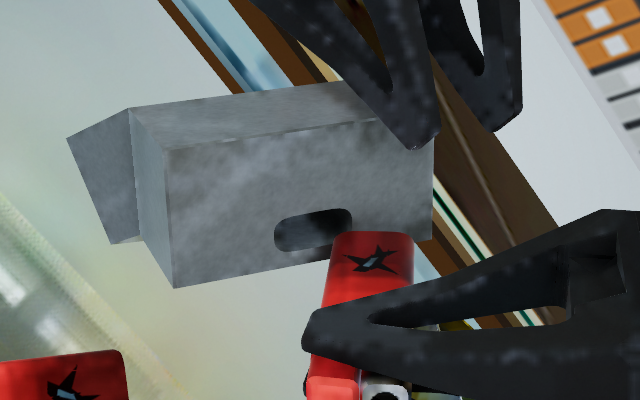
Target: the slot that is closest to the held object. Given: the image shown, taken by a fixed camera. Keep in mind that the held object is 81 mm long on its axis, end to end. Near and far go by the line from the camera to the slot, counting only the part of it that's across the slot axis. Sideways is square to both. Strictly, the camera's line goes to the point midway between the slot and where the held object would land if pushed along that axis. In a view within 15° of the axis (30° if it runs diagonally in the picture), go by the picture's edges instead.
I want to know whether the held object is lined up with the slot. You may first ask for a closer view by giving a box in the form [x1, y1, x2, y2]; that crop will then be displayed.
[170, 50, 510, 390]
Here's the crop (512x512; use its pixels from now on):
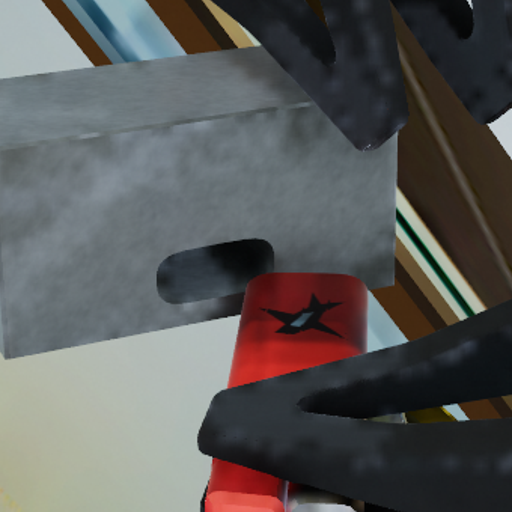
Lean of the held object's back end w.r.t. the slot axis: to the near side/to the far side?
near side
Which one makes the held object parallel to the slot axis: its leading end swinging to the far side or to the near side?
near side
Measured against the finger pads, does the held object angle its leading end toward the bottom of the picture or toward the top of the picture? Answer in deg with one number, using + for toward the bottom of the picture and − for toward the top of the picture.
1
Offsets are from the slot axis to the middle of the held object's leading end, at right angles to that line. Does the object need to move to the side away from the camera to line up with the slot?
No
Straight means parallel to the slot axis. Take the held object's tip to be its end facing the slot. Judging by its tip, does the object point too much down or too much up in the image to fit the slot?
up
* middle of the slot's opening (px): (216, 271)
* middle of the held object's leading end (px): (307, 293)
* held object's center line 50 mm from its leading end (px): (293, 423)
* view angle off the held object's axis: 25 deg
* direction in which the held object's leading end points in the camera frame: [0.09, -0.38, 0.92]
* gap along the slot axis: 5 mm
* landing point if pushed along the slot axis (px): (296, 283)
